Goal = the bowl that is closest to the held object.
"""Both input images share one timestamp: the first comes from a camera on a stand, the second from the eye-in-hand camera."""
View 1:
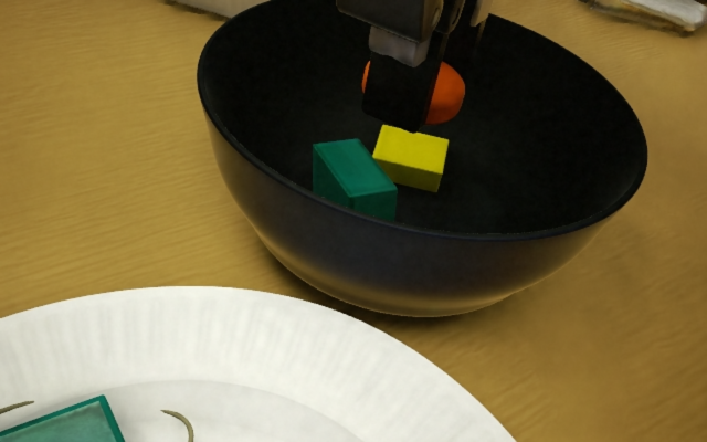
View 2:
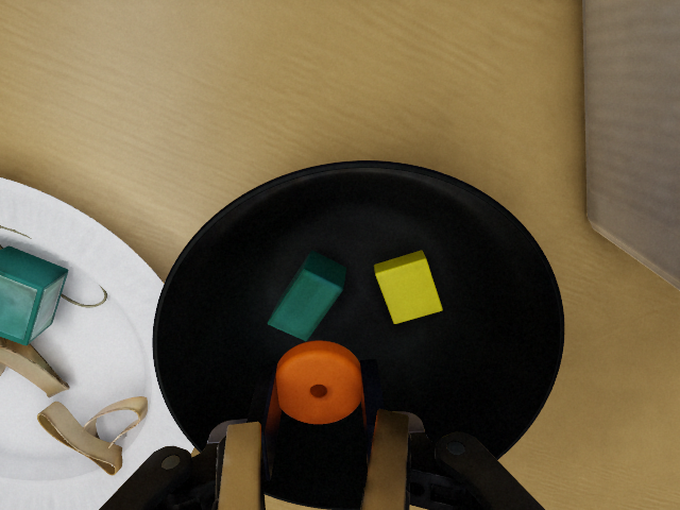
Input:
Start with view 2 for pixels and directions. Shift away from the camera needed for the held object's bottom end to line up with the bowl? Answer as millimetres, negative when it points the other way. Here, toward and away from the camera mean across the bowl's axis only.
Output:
-0.6
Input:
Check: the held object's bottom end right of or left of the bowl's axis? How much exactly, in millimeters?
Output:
left, 17.6 mm
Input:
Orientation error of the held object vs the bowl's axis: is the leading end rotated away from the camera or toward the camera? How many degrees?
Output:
toward, 2°
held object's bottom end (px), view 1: (410,98)
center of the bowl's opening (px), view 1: (426,86)
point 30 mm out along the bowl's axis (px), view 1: (444,13)
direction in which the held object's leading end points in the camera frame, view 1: [-0.18, 0.73, 0.66]
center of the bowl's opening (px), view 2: (361,366)
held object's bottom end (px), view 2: (319,375)
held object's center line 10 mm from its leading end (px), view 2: (318,391)
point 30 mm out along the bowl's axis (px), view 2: (367,418)
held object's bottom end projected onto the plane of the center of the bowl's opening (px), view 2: (319,370)
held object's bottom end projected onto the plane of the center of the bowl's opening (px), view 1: (408,105)
